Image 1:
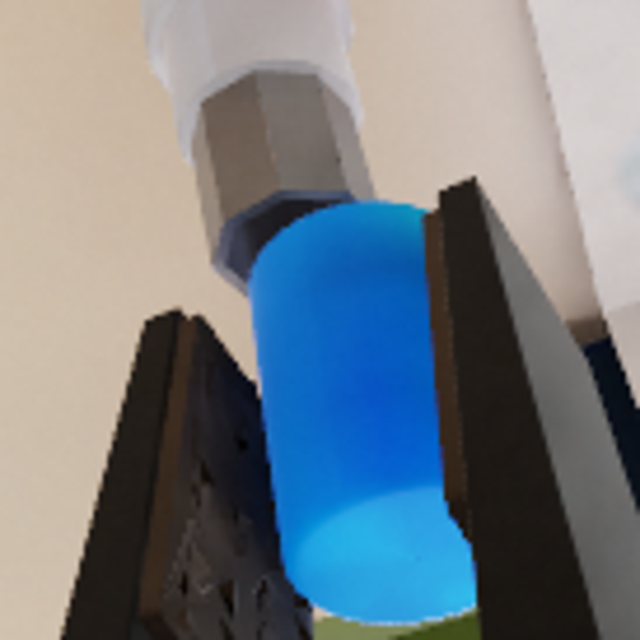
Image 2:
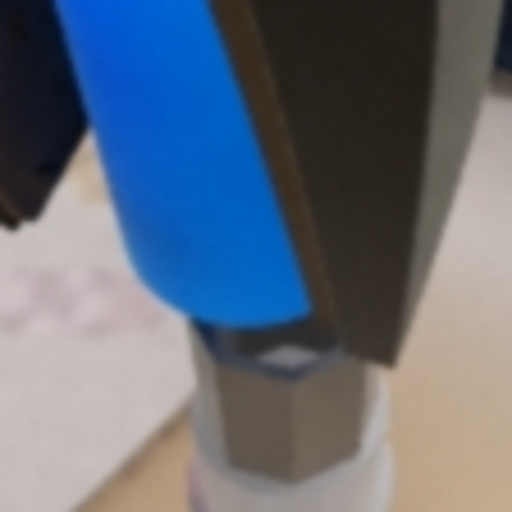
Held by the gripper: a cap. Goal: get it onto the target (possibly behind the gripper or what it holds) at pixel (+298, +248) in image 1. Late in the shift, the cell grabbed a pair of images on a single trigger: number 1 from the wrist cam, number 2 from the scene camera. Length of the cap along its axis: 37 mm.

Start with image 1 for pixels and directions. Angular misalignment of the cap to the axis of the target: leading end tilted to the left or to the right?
right

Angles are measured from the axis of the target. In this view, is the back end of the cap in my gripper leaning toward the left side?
Yes

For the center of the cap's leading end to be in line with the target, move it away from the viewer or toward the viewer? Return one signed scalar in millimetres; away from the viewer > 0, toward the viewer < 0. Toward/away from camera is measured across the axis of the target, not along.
-1.9

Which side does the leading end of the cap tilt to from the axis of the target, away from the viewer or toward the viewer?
away

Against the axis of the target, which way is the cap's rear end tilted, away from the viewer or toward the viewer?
toward
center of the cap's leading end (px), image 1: [362, 280]
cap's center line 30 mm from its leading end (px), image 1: [405, 500]
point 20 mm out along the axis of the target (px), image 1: [332, 389]
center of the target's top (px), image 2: [286, 294]
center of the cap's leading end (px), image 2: [252, 215]
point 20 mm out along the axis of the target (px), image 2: [276, 125]
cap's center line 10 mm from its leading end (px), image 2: [244, 138]
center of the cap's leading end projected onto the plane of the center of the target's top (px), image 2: [255, 251]
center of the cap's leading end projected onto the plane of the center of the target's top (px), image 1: [353, 247]

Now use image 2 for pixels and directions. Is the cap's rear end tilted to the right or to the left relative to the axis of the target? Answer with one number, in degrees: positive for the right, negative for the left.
0
